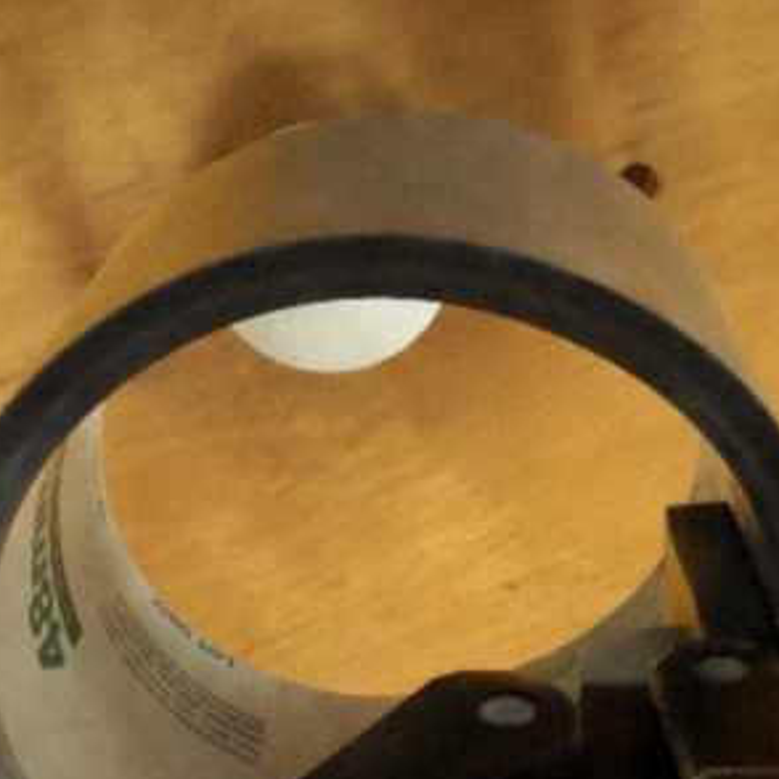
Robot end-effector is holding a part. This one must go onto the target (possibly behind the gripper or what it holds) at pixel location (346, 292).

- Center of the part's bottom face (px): [397, 442]
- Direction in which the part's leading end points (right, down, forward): [-0.02, -0.34, 0.94]
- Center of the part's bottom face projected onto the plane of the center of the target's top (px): [361, 343]
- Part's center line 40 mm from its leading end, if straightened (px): [459, 616]
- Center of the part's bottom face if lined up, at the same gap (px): [380, 386]

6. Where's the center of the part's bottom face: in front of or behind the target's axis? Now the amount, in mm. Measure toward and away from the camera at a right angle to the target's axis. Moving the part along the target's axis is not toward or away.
Behind, 8.6 mm

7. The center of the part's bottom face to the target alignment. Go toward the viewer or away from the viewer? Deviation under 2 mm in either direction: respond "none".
Toward

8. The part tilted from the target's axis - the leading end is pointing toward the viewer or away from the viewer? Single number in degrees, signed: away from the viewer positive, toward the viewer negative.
6

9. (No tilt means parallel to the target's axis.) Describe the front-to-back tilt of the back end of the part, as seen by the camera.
Leaning toward the camera
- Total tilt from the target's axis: 12°
